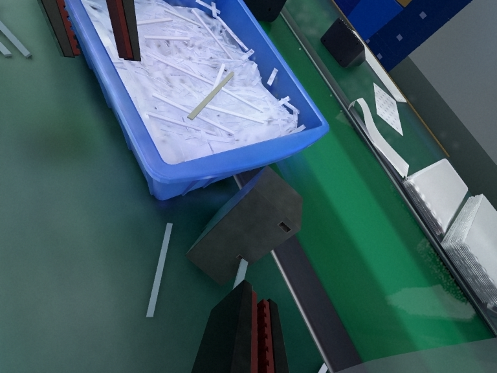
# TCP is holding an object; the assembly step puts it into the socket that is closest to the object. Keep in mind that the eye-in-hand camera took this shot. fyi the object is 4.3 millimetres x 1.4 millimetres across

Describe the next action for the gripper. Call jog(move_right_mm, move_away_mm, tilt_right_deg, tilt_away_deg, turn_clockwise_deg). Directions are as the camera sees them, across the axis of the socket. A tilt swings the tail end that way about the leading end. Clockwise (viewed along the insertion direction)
jog(-1.7, 0.0, -5, -1, -2)

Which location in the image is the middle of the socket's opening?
[242, 259]

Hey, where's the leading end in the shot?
[244, 260]

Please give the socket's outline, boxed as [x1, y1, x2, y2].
[236, 255, 247, 263]

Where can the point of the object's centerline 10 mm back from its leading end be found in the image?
[241, 274]

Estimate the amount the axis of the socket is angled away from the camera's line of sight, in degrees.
47°

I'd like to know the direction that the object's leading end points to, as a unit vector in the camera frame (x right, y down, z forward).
[0.18, -0.44, 0.88]

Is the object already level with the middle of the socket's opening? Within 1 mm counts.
Yes

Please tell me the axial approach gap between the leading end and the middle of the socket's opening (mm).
0 mm

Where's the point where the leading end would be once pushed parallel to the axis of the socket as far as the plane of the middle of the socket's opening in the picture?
[244, 260]

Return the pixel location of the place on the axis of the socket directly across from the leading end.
[242, 259]
